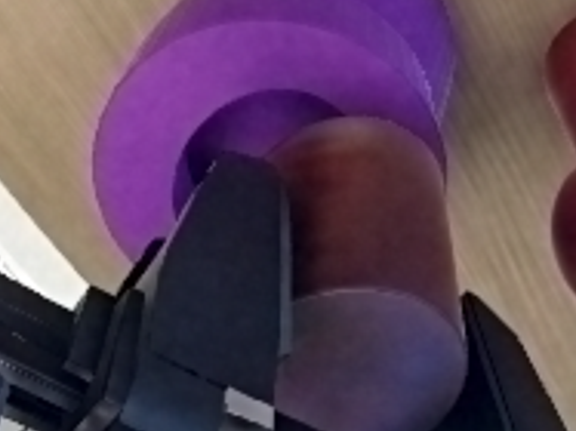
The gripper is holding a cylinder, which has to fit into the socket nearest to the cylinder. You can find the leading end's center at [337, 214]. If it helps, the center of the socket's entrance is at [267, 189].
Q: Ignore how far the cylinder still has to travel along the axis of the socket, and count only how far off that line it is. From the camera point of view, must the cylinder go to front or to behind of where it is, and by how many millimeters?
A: To behind, 4 mm

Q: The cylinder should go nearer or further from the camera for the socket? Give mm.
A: Further, 4 mm.

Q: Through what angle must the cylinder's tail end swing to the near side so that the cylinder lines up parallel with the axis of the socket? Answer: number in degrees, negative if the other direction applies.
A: 6

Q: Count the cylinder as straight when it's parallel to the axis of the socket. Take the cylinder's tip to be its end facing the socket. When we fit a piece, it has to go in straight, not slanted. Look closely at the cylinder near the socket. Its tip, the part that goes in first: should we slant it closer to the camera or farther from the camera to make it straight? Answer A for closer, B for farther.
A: B

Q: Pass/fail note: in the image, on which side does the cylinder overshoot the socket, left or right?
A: Right

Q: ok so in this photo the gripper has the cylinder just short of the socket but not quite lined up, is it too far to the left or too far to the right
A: too far to the right

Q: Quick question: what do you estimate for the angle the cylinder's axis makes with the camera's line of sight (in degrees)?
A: 39°

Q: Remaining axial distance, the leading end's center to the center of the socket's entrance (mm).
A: 13 mm

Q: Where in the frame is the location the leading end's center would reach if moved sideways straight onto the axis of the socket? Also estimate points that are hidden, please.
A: [261, 227]

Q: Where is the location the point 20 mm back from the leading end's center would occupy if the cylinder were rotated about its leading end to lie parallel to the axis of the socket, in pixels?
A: [337, 285]
